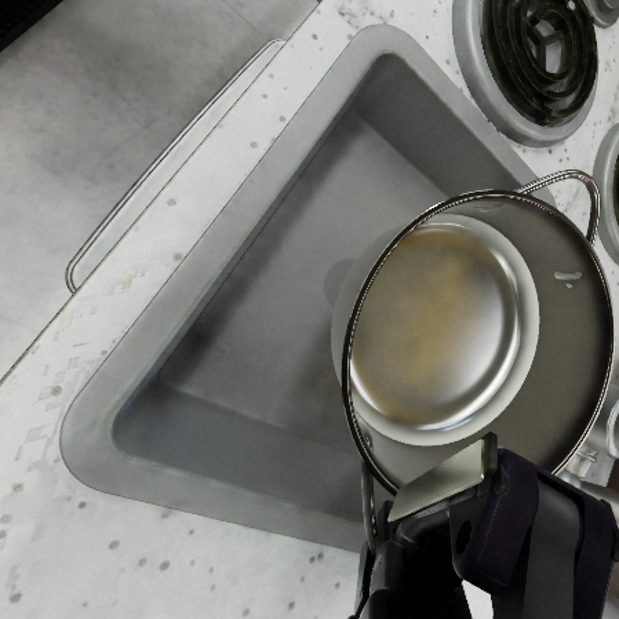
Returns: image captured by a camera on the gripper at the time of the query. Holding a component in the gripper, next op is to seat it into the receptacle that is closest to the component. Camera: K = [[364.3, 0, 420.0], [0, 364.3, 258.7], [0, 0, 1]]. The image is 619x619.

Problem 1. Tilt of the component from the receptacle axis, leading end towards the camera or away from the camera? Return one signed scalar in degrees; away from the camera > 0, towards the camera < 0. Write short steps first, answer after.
Leading end at (435,323)
50 mm back along its center line: (487,345)
If it were straight, that would be at (499,343)
The difference has a component of 10.3 px towards the camera
At about 1.71 px/mm, that's 10.3 / 1.71 = 6.0 mm
Its tail end leans asin(6.0 / 50) = 7° that way, so its leading end points away from the camera
Final answer: 7
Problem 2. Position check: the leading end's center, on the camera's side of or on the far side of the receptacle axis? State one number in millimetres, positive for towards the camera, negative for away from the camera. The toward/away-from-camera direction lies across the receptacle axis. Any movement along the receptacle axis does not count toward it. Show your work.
Leading end at (435,323), receptacle at (395,294)
Gap along the axis ≈ 12.7 mm
Pushed straight in, it lands at (423,320)
Its miss has a component of 33.8 px away from the camera
Scale that way ≈ 1.51 px/mm
Offset = 33.8 / 1.51 = 22.4 mm
Final answer: -22.4
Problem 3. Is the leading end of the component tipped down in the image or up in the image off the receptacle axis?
up
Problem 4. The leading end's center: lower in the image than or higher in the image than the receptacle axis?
lower
